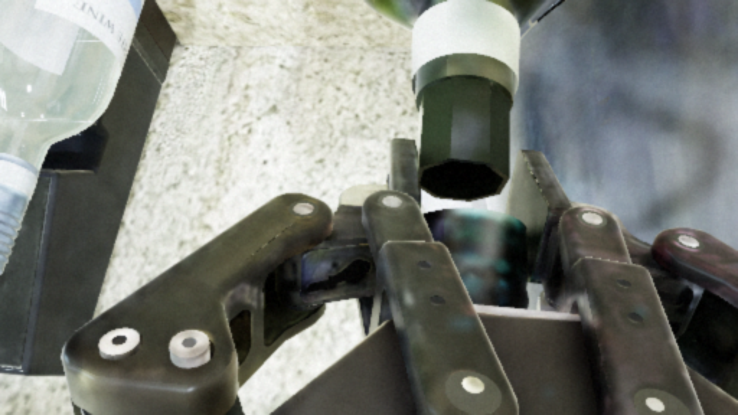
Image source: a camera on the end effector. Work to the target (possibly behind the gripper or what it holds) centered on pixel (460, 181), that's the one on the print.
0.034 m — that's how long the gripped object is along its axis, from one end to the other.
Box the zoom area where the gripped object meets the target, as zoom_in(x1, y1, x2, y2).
zoom_in(360, 120, 570, 330)
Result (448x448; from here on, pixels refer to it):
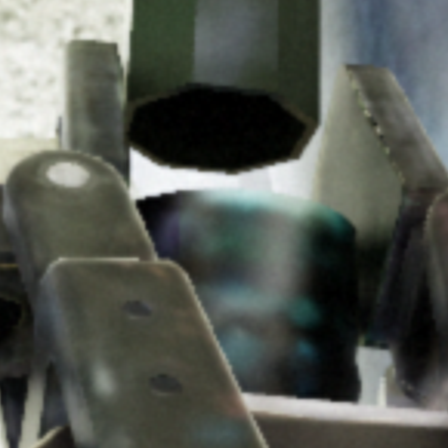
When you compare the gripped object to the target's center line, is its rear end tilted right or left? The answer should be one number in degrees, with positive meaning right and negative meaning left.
1
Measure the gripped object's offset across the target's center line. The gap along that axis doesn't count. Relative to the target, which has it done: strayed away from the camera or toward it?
away
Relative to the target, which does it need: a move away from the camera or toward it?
toward
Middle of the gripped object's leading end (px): (226, 237)
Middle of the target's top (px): (215, 132)
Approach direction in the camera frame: [0.10, -0.91, 0.41]
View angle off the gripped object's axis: 69°
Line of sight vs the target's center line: 63°
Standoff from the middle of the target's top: 13 mm
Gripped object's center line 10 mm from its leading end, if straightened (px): (224, 314)
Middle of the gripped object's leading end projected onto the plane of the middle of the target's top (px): (229, 140)
